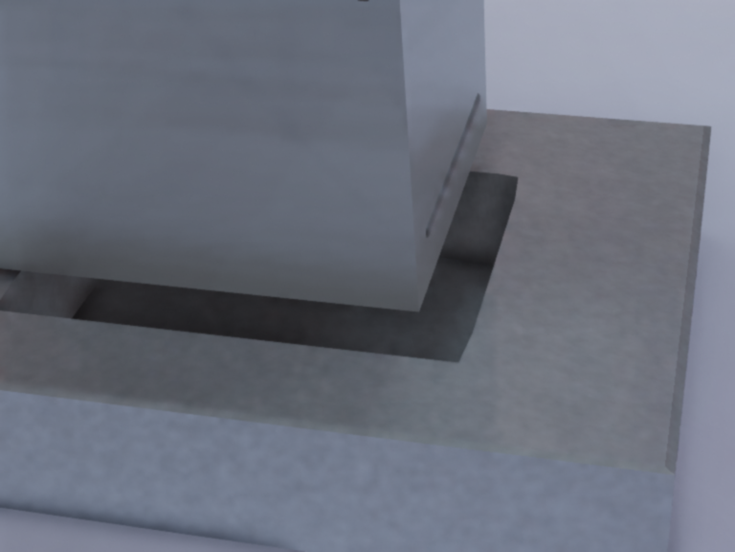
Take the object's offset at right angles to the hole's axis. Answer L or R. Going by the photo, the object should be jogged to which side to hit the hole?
R
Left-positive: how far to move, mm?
-3.7 mm
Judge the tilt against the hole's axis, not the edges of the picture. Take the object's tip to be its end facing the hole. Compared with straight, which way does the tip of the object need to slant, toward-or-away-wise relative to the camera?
Toward the camera
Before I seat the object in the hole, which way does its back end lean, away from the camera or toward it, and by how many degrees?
Toward the camera, by 4.2 degrees.
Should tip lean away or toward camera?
toward
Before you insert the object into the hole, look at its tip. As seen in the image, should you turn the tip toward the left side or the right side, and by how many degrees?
The left side, 2.6 degrees
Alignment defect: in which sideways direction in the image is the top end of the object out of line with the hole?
Left
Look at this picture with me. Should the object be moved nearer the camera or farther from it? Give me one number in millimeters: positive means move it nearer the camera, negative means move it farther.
+10.5 mm
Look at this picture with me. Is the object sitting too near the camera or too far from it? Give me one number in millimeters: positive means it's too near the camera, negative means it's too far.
-10.5 mm
